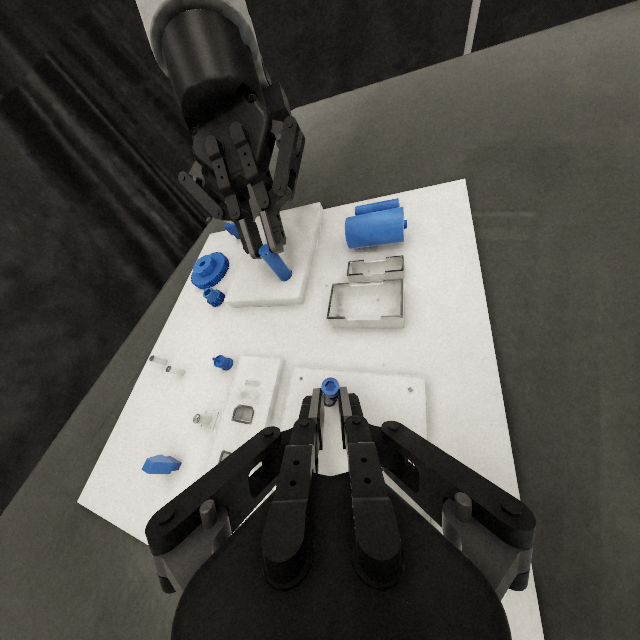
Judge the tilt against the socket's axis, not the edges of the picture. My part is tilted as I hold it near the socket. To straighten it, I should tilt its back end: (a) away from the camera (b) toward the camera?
a

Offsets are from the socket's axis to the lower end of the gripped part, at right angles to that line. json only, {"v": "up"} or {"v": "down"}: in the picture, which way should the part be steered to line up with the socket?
{"v": "down"}

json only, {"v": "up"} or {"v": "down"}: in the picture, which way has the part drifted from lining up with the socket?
{"v": "up"}

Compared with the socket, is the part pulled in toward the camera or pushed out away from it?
Pulled in

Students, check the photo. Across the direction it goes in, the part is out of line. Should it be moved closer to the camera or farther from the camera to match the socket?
Farther

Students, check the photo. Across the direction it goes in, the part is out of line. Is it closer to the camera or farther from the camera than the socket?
Closer

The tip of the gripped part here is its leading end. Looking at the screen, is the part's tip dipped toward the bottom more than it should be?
Yes

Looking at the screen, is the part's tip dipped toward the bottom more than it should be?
Yes

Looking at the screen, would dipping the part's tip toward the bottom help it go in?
No
